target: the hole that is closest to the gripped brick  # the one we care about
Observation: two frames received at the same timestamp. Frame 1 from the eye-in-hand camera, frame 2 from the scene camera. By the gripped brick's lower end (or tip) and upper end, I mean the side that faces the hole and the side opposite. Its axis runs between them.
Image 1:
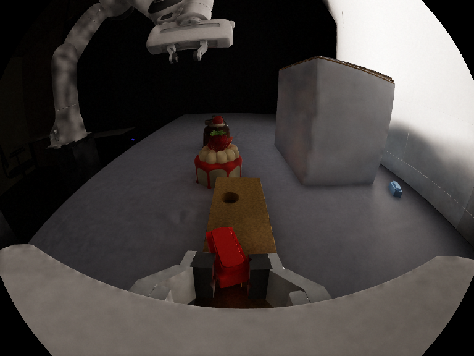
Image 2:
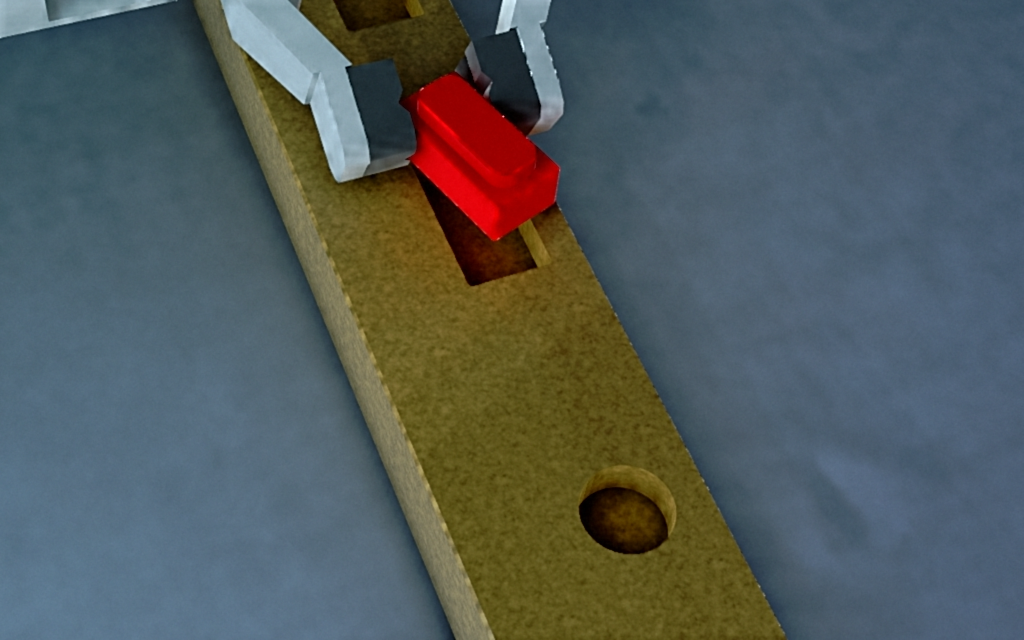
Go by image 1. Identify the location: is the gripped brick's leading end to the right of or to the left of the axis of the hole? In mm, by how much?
0 mm

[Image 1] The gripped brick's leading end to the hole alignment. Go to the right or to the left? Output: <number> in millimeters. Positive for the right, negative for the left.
0

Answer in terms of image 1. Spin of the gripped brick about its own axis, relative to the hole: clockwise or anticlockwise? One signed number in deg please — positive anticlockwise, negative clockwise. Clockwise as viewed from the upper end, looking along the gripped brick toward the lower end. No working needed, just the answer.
19

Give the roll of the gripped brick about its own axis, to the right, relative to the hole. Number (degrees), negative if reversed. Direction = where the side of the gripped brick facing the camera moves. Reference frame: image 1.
19

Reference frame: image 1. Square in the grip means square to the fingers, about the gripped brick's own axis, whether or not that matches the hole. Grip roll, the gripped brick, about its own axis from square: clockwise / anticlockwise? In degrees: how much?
20 degrees anticlockwise

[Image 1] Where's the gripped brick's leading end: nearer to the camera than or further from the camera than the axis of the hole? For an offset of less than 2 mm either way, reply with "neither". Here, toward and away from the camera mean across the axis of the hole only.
nearer

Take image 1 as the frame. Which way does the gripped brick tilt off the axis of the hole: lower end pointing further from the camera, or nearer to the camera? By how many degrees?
1 degree further

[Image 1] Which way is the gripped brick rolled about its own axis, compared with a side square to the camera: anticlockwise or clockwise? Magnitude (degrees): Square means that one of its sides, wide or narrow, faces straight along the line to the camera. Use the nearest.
14 degrees anticlockwise
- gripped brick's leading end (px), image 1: (226, 260)
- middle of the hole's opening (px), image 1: (226, 263)
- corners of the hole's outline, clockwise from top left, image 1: (214, 242), (240, 243), (241, 287), (209, 286)
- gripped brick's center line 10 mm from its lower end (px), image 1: (226, 250)
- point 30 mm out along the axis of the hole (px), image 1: (224, 228)
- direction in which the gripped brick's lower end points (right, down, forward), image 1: [-0.01, 0.88, 0.48]
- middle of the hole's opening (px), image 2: (479, 210)
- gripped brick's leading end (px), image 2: (472, 170)
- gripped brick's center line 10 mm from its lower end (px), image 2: (475, 137)
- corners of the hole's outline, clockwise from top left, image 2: (409, 160), (489, 139), (552, 262), (469, 287)
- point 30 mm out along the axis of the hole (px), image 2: (491, 110)
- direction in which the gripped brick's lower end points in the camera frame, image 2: [-0.08, 0.56, 0.82]
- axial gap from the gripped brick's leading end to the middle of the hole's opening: 8 mm
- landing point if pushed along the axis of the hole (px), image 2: (469, 196)
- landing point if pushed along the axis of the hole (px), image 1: (227, 268)

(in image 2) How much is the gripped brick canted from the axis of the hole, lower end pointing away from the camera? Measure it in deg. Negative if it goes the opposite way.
-1
